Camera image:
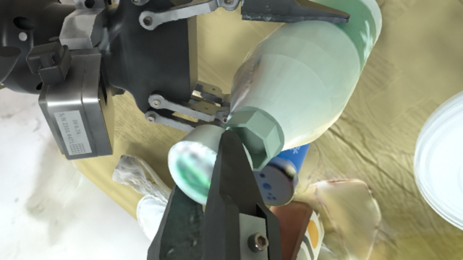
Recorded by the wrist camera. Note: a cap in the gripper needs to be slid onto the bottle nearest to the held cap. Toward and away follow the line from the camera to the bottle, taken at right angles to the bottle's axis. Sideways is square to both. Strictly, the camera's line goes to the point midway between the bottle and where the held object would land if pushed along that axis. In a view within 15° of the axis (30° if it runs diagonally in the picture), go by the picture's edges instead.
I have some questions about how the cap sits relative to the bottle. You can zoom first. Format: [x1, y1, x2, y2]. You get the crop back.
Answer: [160, 70, 300, 210]
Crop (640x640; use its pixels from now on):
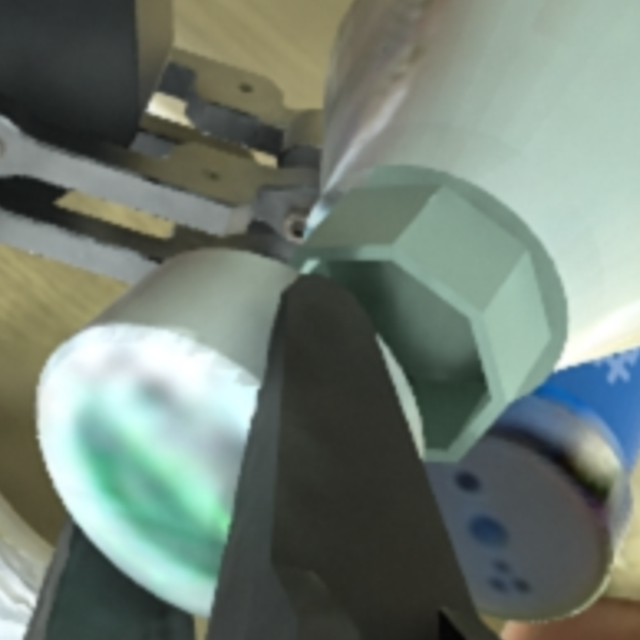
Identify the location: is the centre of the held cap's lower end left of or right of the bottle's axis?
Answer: left
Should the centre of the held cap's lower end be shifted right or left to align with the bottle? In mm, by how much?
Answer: right, 5.6 mm
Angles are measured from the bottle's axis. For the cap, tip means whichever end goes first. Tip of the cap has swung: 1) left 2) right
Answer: 2
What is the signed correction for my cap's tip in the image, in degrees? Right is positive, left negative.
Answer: -3°
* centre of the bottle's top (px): [378, 357]
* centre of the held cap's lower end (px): [270, 395]
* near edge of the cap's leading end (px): [346, 292]
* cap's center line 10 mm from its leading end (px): [210, 459]
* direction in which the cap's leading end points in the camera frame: [0.48, -0.48, 0.73]
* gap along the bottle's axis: 9.5 mm
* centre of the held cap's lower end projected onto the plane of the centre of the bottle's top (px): [318, 335]
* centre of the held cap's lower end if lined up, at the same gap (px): [333, 418]
